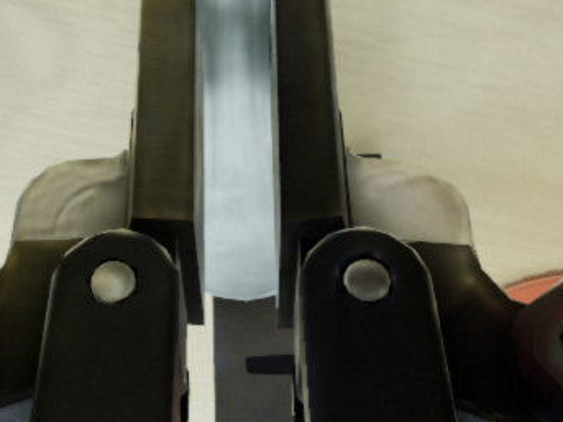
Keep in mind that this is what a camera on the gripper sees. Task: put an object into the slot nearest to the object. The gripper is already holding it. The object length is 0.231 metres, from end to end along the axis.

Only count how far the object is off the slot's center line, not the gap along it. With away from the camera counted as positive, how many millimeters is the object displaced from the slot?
10 mm
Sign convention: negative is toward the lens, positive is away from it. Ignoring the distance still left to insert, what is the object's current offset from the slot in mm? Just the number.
10
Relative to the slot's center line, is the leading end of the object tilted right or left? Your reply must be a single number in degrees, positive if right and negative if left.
-0.5
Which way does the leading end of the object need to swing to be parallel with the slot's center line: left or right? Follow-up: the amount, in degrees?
0.5° right
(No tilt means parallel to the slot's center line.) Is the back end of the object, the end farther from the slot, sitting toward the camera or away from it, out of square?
Away from it
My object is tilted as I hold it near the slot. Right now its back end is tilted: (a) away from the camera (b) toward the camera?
a
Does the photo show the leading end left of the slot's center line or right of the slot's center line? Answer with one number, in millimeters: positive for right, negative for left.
-10
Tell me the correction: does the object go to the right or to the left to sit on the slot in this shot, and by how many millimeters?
To the right, 10 millimeters
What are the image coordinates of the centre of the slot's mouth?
[299, 364]
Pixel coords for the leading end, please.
[244, 294]
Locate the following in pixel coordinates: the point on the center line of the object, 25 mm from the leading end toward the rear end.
[243, 235]
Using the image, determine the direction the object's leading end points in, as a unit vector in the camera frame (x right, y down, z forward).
[0.08, 0.60, 0.80]
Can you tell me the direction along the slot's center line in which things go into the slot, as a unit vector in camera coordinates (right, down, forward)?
[0.09, 0.54, 0.83]
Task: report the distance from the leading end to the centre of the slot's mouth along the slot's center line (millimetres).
11
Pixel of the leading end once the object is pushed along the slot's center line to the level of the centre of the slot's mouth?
[246, 313]
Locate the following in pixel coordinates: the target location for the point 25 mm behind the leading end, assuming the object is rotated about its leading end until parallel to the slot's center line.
[241, 244]
